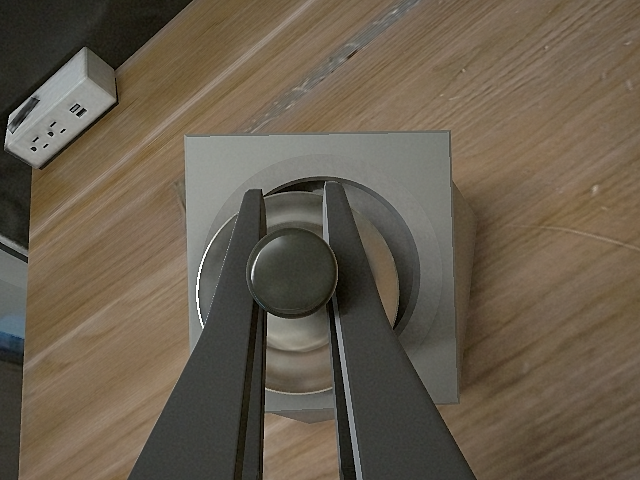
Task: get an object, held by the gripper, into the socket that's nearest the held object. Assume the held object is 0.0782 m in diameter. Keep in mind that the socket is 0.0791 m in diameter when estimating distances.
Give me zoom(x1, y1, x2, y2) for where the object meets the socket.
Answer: zoom(100, 70, 490, 460)
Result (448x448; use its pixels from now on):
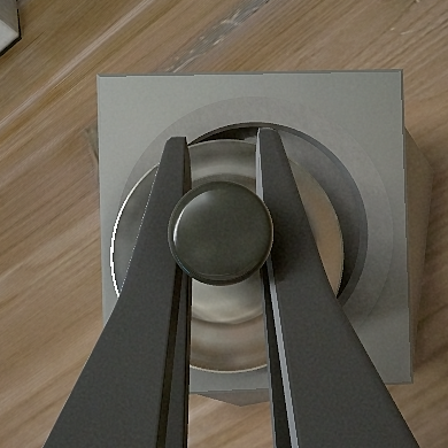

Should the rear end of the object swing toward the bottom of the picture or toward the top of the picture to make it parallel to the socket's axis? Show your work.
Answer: Leading end at (228, 253)
50 mm back along its center line: (225, 249)
If it were straight, that would be at (231, 269)
The difference has a component of 19.9 px toward the top of the picture
At about 3.93 px/mm, that's 19.9 / 3.93 = 5.1 mm
Its rear end leans asin(5.1 / 50) = 6° that way, so its leading end points toward the bottom of the picture
Answer: Down

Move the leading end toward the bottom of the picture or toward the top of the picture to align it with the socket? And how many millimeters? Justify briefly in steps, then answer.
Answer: Leading end at (228, 253), socket at (256, 235)
Gap along the axis ≈ 5.6 mm
Pushed straight in, it lands at (227, 252)
Its miss has a component of 17.1 px toward the bottom of the picture
Scale that way ≈ 2.87 px/mm
Offset = 17.1 / 2.87 = 6.0 mm
Answer: 6.0 mm up

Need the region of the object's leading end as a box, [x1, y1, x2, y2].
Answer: [112, 141, 342, 371]

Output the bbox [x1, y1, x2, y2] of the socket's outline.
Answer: [141, 121, 368, 349]

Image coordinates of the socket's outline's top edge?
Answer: (256, 121)

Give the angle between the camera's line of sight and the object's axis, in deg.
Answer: 1

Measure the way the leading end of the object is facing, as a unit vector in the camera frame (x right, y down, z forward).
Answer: [-0.03, 0.12, 0.99]
